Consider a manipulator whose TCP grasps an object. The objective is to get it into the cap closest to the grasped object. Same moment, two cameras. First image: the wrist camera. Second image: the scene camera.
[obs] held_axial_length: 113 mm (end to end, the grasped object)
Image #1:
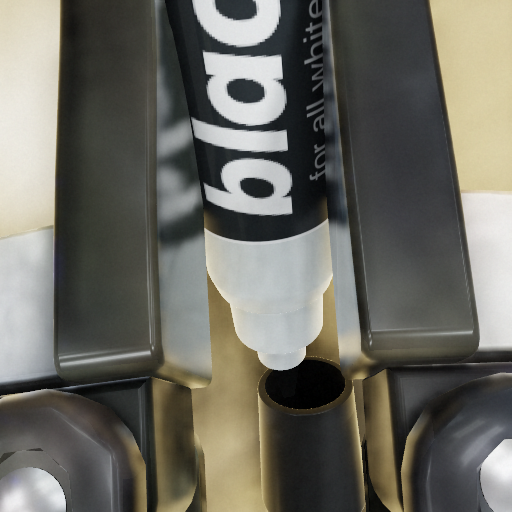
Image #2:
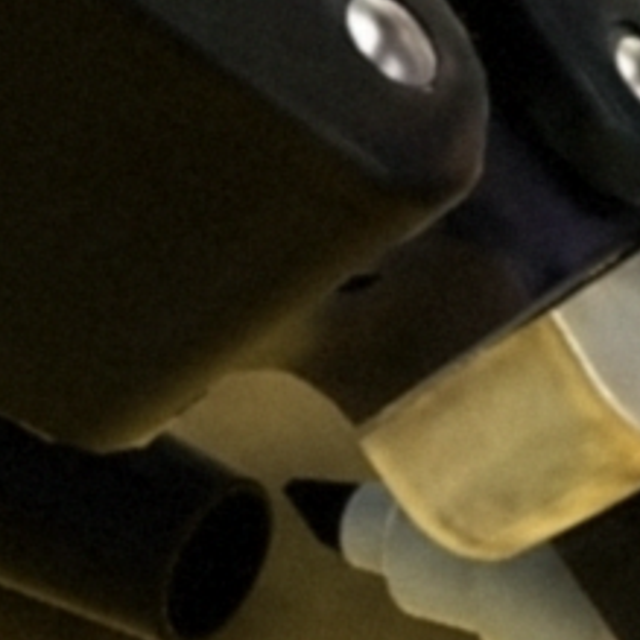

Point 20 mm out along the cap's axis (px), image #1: (296, 272)
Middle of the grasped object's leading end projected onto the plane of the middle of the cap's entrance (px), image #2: (244, 476)
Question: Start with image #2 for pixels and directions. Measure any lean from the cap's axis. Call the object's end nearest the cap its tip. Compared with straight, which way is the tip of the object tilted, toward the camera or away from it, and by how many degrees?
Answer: Away from the camera, 8°
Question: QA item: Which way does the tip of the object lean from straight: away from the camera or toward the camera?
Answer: The tip leans 8° away from the camera.
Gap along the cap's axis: 4.6 mm
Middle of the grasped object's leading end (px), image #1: (286, 389)
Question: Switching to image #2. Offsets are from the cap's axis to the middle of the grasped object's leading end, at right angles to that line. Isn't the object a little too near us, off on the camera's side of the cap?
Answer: Yes
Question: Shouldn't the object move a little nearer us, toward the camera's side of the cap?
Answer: No
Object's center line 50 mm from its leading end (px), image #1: (250, 46)
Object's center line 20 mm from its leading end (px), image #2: (510, 548)
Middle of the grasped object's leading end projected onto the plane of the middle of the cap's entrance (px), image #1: (289, 413)
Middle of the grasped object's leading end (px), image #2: (291, 498)
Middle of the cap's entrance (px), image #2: (218, 565)
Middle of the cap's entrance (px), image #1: (304, 382)
